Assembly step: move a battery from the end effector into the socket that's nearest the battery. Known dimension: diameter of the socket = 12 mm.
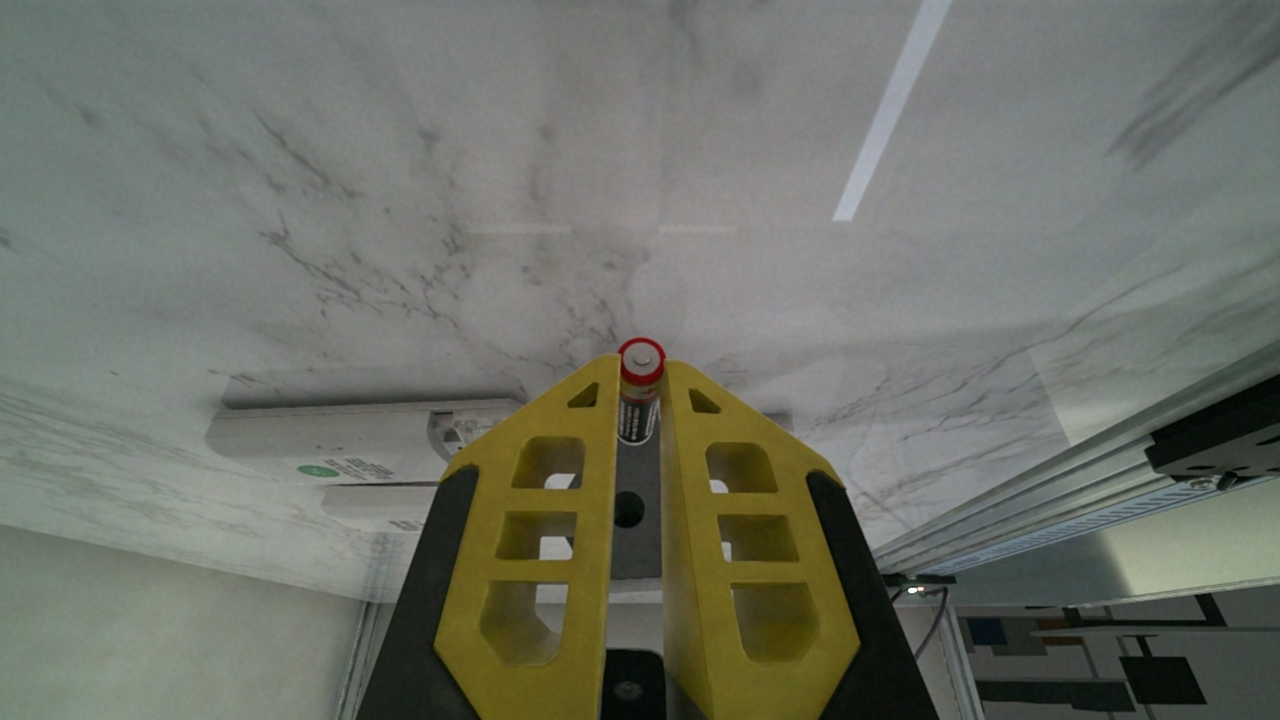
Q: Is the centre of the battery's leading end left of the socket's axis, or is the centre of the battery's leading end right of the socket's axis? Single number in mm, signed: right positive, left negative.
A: 4.6
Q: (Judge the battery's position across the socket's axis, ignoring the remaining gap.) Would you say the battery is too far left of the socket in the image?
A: No
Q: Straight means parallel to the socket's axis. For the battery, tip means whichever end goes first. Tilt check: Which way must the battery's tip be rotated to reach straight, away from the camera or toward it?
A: The tip must be rotated 5° toward the camera.
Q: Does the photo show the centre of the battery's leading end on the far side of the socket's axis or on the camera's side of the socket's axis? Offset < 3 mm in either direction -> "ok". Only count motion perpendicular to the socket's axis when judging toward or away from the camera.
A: far side
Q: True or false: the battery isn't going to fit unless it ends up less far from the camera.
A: True
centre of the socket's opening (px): (626,509)
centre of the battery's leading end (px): (633,428)
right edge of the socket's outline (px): (644,507)
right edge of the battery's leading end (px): (651,426)
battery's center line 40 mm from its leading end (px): (640,365)
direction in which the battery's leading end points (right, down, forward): [-0.05, 0.44, 0.90]
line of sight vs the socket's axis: 15 degrees
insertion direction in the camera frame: [0.02, 0.51, 0.86]
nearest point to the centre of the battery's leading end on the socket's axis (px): (621,473)
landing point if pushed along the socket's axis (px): (636,471)
